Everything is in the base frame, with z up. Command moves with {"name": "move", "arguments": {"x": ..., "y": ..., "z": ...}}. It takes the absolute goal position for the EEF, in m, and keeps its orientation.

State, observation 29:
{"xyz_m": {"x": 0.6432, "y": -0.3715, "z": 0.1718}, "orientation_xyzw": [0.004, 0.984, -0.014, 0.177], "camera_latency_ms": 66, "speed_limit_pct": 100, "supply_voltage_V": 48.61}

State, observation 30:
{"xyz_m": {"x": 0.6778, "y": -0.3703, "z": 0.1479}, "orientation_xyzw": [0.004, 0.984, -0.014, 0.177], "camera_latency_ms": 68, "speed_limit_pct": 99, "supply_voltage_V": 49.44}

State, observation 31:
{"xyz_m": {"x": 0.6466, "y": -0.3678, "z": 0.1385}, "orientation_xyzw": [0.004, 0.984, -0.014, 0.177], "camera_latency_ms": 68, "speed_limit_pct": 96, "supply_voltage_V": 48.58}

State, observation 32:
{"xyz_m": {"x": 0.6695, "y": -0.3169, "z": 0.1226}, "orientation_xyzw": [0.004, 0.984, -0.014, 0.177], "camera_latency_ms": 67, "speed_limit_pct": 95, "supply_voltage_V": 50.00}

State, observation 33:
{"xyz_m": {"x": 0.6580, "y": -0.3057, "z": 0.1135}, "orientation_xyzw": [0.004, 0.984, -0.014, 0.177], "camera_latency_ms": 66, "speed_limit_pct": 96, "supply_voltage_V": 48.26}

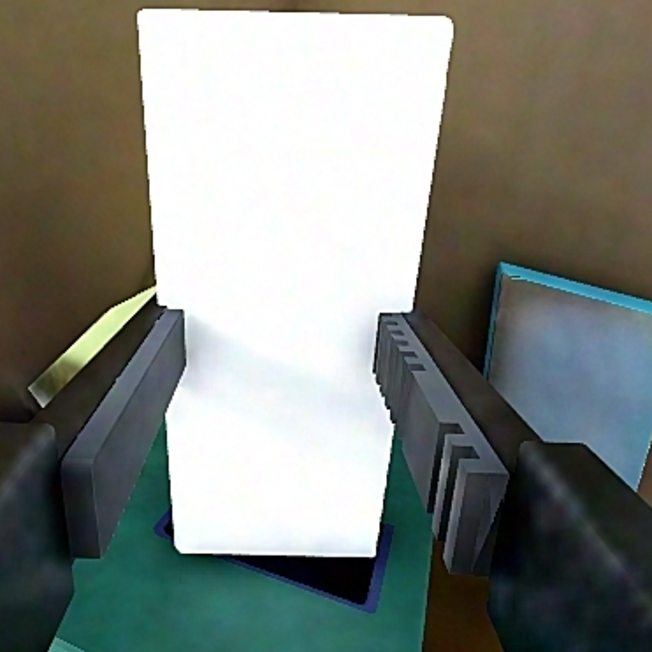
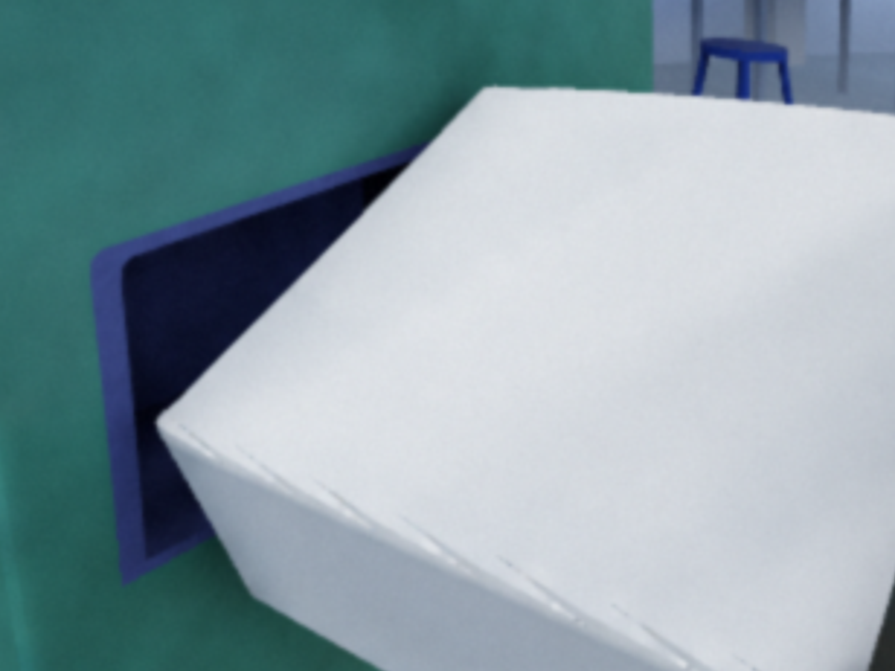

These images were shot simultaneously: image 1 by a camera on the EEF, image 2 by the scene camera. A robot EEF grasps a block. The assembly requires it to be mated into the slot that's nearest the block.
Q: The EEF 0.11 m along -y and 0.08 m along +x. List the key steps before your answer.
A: Now at {"x": 0.6580, "y": -0.3057, "z": 0.1135}
Move by {"x": 0.0800, "y": -0.1100, "z": 0.0000}
x: 0.6580 + 0.0800 = 0.7380
y: -0.3057 - 0.1100 = -0.4157
z: 0.1135 + 0.0000 = 0.1135
So: {"name": "move", "arguments": {"x": 0.7380, "y": -0.4157, "z": 0.1135}}
